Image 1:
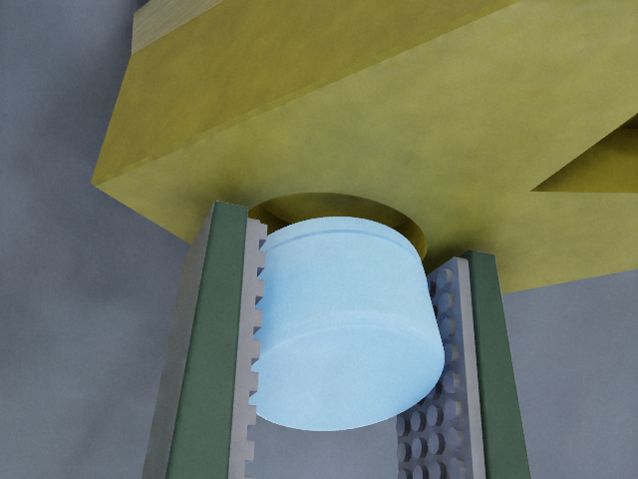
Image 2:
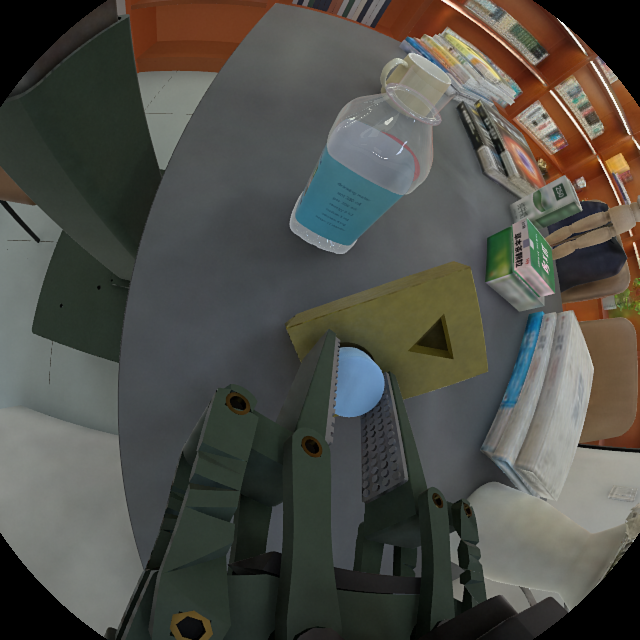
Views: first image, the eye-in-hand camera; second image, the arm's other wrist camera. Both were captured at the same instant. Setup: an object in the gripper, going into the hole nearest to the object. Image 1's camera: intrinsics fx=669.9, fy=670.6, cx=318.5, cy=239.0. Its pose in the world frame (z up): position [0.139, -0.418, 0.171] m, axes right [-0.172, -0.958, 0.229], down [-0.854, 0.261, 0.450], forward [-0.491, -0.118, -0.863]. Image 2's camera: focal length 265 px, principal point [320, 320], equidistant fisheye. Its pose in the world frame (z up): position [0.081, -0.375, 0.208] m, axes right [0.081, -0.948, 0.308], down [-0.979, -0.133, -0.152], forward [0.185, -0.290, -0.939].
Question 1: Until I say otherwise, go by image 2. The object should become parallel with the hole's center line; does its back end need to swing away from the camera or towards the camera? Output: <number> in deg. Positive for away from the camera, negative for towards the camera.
13
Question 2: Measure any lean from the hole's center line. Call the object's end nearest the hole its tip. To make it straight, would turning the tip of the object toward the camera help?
Yes
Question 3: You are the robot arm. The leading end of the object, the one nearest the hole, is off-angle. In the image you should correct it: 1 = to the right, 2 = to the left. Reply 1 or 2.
1
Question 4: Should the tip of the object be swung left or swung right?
It should be swung right.
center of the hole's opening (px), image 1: [331, 244]
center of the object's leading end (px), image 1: [327, 283]
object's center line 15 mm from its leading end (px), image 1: [338, 360]
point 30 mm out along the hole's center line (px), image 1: [313, 421]
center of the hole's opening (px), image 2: [346, 369]
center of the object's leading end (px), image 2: [345, 375]
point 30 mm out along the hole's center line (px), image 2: [342, 400]
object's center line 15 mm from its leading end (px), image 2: [351, 385]
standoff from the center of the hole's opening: 7 mm
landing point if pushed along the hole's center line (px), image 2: [346, 369]
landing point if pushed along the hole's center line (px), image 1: [331, 244]
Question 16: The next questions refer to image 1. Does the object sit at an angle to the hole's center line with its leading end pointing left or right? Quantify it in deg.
left, 11°
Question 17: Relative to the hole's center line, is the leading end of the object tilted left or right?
left
